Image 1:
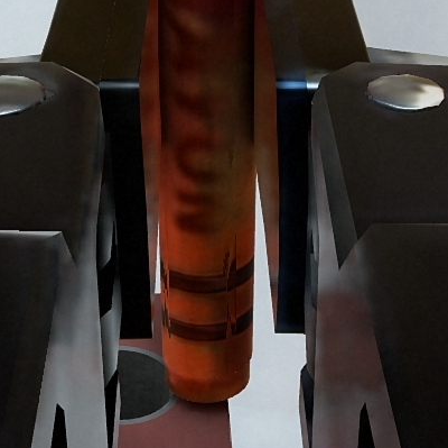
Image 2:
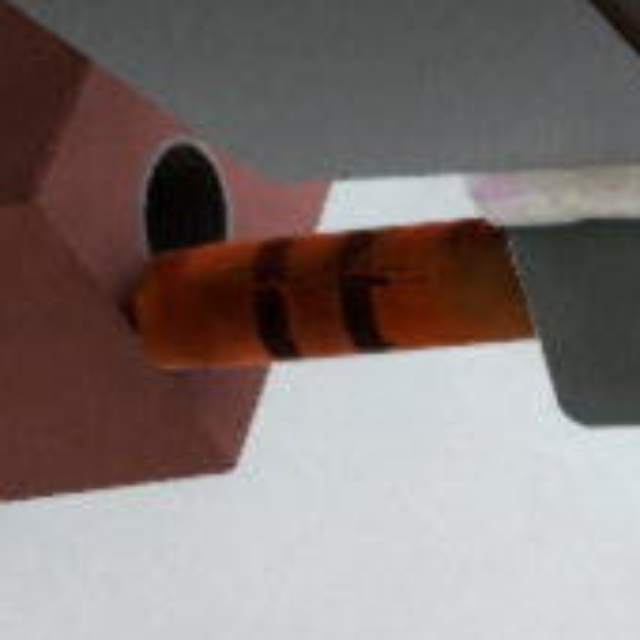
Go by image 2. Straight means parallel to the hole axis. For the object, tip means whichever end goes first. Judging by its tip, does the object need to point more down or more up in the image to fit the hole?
down
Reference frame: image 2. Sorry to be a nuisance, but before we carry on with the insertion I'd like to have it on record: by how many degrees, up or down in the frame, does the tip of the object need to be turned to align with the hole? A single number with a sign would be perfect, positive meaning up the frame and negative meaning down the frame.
-3°
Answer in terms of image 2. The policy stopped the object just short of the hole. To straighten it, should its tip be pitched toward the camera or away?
Its tip should be pitched away from the camera.
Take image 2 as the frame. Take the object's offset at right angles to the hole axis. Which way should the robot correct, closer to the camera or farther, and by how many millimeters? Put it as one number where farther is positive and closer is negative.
+7.8 mm
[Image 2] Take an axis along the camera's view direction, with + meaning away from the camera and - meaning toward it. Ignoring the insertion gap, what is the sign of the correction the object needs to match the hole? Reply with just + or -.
+
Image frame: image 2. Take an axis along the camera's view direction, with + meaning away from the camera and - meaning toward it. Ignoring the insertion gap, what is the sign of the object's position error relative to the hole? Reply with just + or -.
-
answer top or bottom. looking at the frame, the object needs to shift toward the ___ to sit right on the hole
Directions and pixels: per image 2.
top
